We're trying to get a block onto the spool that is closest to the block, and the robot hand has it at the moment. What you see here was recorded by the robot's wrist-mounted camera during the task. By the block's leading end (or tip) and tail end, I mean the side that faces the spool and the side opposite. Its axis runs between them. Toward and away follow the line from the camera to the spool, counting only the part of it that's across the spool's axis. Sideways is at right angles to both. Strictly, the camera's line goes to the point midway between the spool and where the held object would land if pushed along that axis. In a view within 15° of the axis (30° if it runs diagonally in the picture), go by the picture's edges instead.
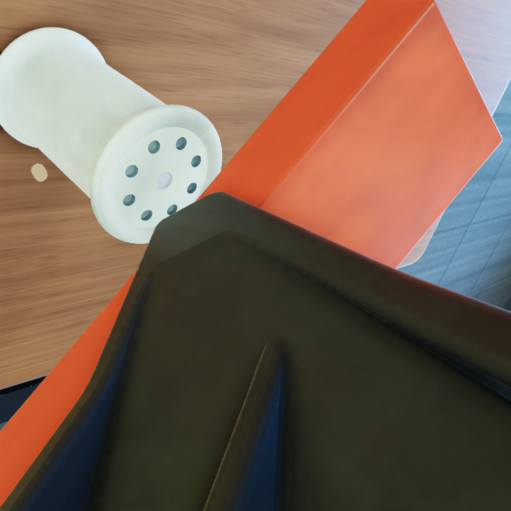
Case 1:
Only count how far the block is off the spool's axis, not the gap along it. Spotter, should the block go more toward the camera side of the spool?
No
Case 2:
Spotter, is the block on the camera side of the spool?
Yes
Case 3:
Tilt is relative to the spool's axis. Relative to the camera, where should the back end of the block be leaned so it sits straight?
Away from the camera
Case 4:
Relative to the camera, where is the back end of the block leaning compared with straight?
Toward the camera
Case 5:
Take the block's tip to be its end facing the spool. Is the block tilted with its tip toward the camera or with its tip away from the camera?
It's tilted 18° with its tip away from the camera.
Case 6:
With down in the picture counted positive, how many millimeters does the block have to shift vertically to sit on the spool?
-4 mm
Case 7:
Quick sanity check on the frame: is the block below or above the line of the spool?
Below
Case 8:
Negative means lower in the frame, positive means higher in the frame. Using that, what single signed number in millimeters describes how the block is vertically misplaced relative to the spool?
-4 mm
